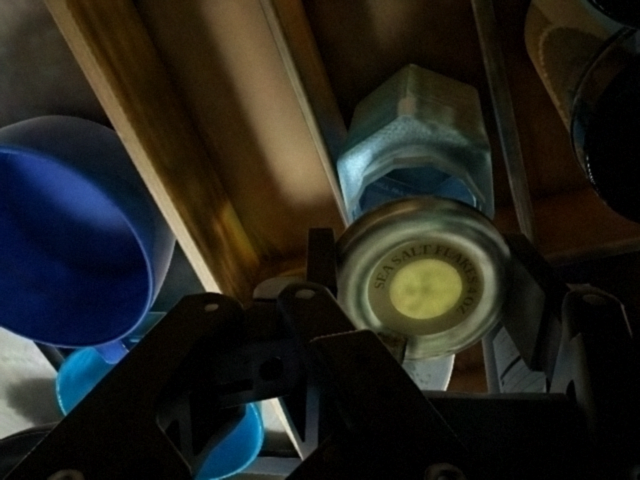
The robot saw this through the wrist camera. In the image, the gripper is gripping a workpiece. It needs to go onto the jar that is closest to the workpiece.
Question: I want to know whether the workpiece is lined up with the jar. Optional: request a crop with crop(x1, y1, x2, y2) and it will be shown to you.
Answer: crop(210, 100, 550, 440)
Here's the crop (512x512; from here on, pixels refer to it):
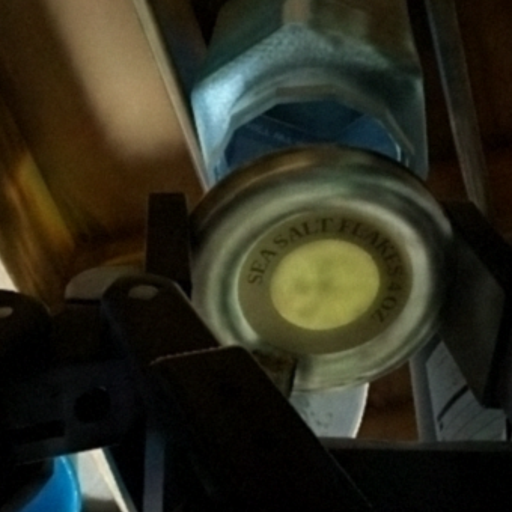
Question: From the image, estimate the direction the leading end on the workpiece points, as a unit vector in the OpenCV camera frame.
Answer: [-0.02, -0.50, 0.87]
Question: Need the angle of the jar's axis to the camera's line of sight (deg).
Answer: 32 degrees
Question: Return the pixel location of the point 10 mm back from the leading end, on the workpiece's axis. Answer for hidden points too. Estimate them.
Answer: (321, 299)
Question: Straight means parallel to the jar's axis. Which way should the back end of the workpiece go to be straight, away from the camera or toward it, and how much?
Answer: Away from the camera, 3 degrees.
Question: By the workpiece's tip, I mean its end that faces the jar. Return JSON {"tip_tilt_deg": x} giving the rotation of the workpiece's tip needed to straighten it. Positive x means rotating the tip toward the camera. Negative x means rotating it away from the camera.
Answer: {"tip_tilt_deg": 3}
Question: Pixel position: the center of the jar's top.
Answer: (310, 186)
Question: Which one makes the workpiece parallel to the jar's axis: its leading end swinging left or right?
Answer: Right
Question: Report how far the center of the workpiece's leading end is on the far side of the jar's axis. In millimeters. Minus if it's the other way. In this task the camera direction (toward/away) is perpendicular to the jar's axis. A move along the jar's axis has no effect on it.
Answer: 0.2
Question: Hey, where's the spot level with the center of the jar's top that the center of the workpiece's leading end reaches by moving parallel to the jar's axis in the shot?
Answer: (312, 187)
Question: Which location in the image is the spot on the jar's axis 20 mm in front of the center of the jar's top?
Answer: (309, 242)
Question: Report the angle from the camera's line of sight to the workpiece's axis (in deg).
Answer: 35 degrees
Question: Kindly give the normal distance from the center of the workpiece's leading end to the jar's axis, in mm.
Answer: 0.4 mm
